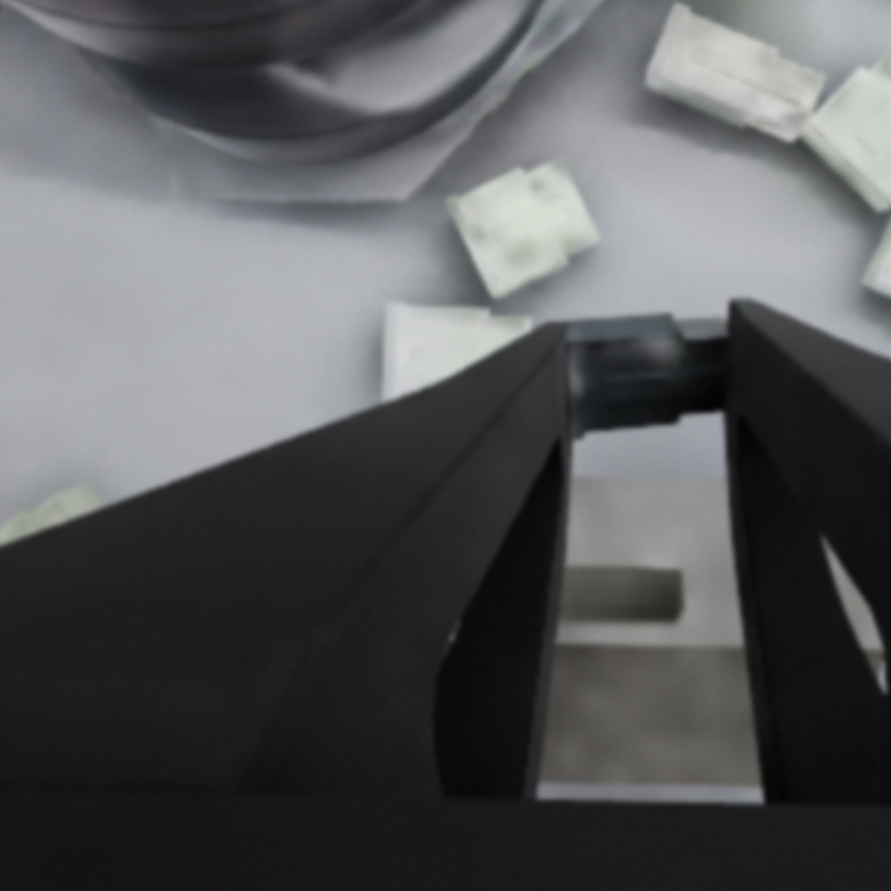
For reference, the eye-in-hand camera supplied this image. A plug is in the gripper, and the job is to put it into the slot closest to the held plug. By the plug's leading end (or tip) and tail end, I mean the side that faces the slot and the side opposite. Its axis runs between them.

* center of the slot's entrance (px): (599, 593)
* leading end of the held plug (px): (646, 418)
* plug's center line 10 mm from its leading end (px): (648, 341)
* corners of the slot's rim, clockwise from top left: (518, 564), (681, 567), (686, 624), (510, 620)
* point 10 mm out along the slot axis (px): (599, 536)
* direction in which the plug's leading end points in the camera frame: [-0.01, 0.90, 0.43]
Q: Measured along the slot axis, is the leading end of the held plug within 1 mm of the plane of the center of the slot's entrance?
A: no
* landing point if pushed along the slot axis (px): (639, 593)
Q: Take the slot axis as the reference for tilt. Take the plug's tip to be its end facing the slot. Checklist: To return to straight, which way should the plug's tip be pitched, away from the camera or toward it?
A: The tip should be pitched 4° away from the camera.
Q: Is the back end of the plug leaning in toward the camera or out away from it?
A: away
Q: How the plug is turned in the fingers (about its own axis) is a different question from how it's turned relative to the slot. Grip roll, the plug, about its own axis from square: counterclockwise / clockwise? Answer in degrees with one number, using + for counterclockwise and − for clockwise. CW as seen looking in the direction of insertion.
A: 12
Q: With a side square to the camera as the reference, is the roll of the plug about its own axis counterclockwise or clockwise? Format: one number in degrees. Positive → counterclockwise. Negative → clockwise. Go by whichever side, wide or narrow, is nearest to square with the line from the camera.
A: 13
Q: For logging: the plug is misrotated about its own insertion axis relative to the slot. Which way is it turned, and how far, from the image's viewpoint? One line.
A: counterclockwise 11 degrees
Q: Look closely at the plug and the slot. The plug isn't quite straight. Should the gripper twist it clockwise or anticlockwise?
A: clockwise
